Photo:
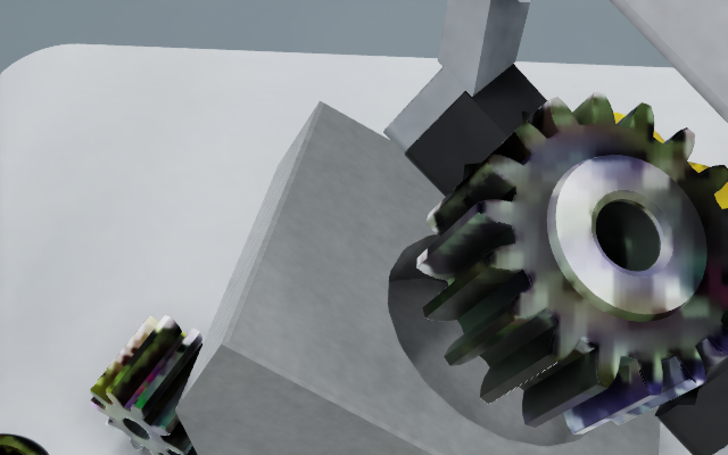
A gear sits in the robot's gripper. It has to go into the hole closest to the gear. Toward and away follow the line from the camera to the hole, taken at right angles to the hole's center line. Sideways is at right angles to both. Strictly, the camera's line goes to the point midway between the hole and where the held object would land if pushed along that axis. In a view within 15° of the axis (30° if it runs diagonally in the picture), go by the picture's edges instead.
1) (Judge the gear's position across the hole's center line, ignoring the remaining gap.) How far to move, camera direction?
29.3 mm away from the camera.
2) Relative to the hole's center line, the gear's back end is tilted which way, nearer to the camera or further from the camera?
nearer
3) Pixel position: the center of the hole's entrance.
(501, 334)
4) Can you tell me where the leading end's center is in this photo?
(553, 289)
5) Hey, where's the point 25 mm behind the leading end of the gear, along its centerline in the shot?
(626, 237)
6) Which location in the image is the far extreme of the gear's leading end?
(635, 207)
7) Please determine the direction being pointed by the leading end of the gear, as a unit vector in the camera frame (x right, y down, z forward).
[-0.34, 0.36, 0.87]
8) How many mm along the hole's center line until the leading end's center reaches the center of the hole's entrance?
38.7 mm
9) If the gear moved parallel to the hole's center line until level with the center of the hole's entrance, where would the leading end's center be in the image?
(440, 412)
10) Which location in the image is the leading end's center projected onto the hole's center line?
(609, 214)
